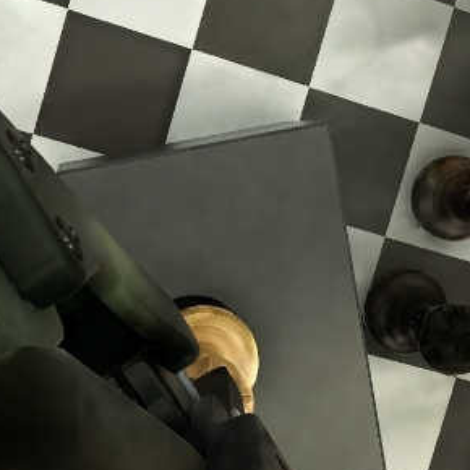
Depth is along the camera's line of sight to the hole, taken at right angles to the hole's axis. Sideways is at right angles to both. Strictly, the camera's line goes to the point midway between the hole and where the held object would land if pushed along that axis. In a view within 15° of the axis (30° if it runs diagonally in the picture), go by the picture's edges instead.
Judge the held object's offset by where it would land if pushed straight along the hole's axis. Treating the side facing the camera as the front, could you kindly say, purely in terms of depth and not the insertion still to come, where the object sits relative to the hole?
Behind it

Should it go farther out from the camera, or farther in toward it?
Farther in toward the camera, 1.8 mm.

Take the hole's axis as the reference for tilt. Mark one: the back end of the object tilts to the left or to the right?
left

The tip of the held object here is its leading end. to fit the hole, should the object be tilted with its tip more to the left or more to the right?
left

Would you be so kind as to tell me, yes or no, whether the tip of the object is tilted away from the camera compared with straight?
Yes

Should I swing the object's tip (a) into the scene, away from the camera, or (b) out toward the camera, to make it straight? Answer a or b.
b

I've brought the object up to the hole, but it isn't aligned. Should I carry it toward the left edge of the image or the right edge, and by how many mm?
The left edge, 2.0 mm

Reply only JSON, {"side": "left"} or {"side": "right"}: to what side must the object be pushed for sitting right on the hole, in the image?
{"side": "left"}
